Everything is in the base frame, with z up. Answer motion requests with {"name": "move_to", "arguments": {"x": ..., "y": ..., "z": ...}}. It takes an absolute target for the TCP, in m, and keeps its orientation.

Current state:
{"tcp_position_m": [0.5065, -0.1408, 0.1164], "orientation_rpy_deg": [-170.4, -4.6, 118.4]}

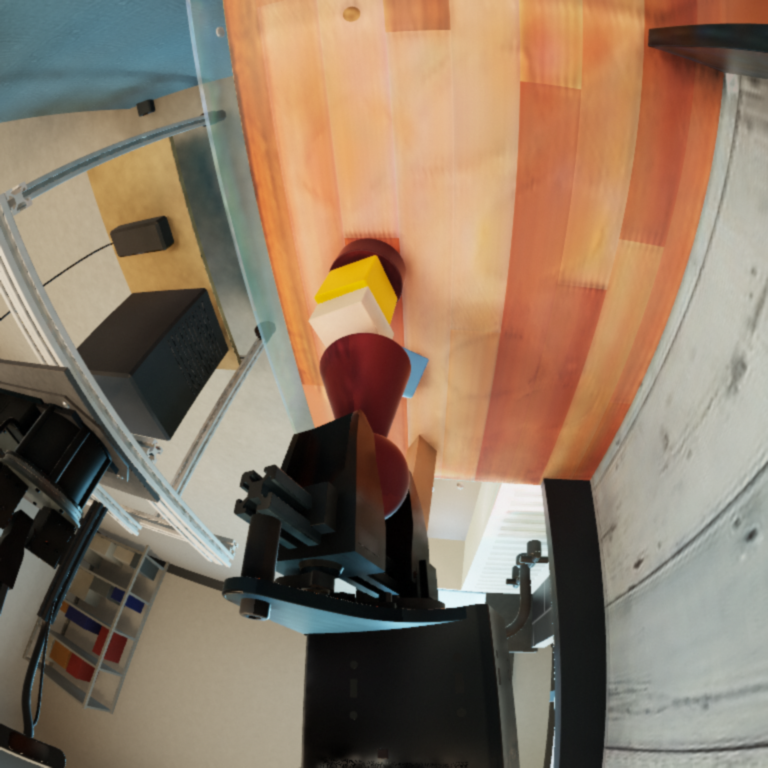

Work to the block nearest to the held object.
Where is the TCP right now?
[0.5065, -0.1408, 0.1164]
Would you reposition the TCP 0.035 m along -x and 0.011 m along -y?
{"name": "move_to", "arguments": {"x": 0.4715, "y": -0.1518, "z": 0.1164}}
